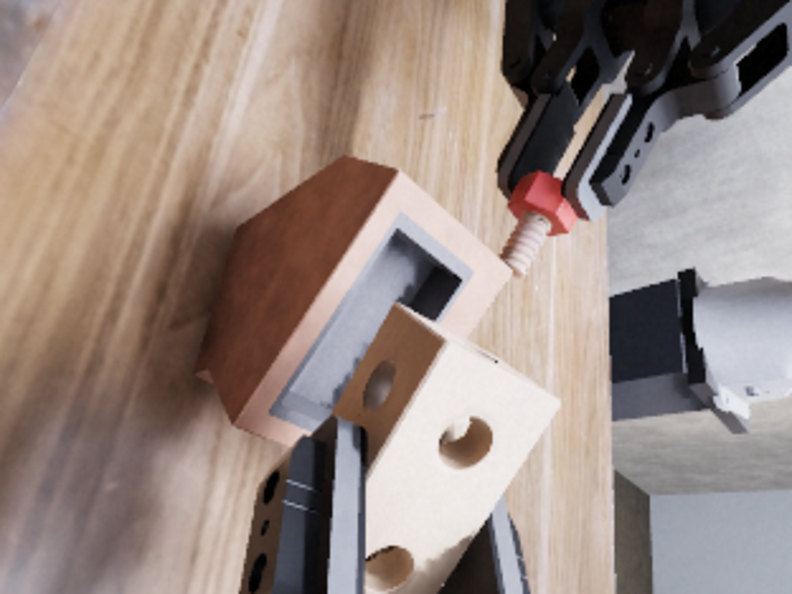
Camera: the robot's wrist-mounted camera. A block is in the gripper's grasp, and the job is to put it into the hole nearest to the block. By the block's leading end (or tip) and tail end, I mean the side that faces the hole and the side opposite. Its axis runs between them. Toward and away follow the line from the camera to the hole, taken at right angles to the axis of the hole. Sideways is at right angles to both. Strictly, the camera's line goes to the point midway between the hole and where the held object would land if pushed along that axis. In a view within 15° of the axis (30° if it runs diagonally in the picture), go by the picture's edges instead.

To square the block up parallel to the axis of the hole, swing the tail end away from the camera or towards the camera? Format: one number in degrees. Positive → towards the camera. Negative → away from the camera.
-10
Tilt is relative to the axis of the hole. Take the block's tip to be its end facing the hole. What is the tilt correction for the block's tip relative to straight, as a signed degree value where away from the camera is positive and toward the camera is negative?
-10°
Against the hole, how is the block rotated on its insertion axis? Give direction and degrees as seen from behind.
Anticlockwise 5°
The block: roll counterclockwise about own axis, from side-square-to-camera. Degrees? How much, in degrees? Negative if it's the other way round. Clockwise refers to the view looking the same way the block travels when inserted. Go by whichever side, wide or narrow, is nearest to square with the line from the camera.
+31
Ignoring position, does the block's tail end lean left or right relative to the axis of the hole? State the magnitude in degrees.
3° left
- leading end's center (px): (381, 438)
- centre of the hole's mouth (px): (374, 340)
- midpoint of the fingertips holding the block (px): (396, 494)
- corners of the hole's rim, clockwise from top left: (397, 227), (463, 280), (355, 437), (280, 404)
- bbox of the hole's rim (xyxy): [280, 227, 463, 437]
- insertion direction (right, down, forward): [-0.43, -0.42, 0.80]
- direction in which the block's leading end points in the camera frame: [-0.29, -0.35, 0.89]
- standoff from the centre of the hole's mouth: 40.8 mm
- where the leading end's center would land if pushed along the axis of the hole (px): (323, 368)
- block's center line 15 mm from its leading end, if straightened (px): (410, 473)
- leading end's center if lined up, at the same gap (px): (443, 401)
